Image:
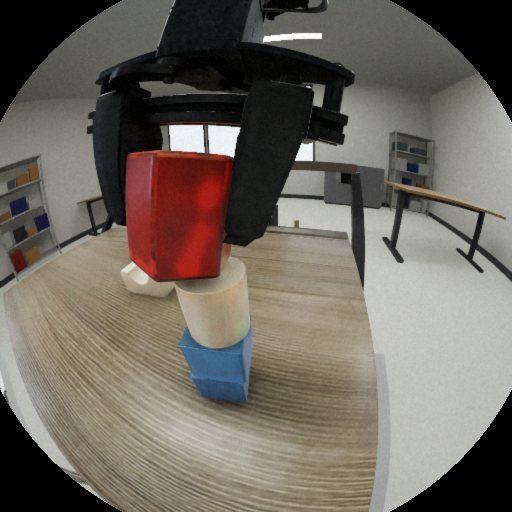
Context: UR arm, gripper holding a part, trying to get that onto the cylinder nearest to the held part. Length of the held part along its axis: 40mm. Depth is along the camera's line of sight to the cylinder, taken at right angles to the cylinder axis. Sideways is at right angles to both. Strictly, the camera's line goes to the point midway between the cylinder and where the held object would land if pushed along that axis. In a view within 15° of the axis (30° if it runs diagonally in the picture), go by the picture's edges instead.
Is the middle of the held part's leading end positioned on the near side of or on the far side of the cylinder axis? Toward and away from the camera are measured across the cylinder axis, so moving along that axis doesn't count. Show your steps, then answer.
Lower end at (181, 258), cylinder at (208, 270)
Gap along the axis ≈ 4.3 mm
Pushed straight on, it lands at (183, 267)
Its miss has a component of 8.2 px to the far side
Scale that way ≈ 1.18 px/mm
Offset = 8.2 / 1.18 = 6.9 mm
So: far side
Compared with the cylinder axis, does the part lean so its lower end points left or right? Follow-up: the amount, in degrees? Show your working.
Lower end at (181, 258)
30 mm back along its center line: (183, 182)
If it were straight, that would be at (167, 183)
The difference has a component of 16.0 px right
At about 2.77 px/mm, that's 16.0 / 2.77 = 5.8 mm
Its rear end leans asin(5.8 / 30) = 11° that way, so its lower end points left
So: 11° left
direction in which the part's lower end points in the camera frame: [-0.16, 0.90, 0.41]
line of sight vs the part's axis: 63°
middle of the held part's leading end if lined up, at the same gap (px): (207, 260)
